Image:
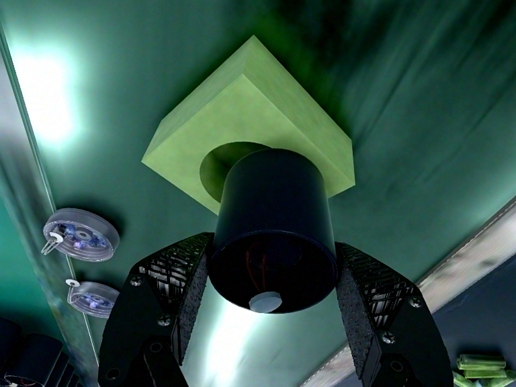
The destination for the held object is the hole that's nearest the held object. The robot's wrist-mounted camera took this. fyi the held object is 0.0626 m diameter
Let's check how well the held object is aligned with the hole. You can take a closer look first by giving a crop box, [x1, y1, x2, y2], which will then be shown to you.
[110, 90, 370, 350]
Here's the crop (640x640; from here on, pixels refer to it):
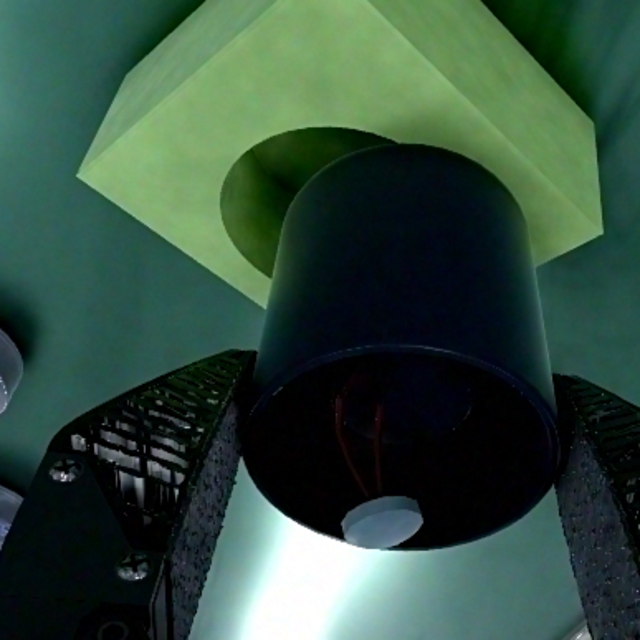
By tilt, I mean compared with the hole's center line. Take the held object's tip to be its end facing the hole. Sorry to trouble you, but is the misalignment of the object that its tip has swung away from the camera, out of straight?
Yes
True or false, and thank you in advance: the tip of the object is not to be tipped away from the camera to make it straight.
True
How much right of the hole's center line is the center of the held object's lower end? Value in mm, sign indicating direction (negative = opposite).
17.0
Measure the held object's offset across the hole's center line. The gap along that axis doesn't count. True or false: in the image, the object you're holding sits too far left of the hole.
False
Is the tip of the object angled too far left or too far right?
Too far left
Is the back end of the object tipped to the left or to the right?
right
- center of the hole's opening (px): (340, 223)
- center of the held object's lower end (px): (404, 244)
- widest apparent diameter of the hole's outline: 246 px
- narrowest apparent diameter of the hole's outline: 172 px
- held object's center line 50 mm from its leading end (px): (401, 389)
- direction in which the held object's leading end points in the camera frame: [0.05, -0.62, 0.78]
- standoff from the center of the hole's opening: 5.0 mm
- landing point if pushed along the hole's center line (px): (406, 230)
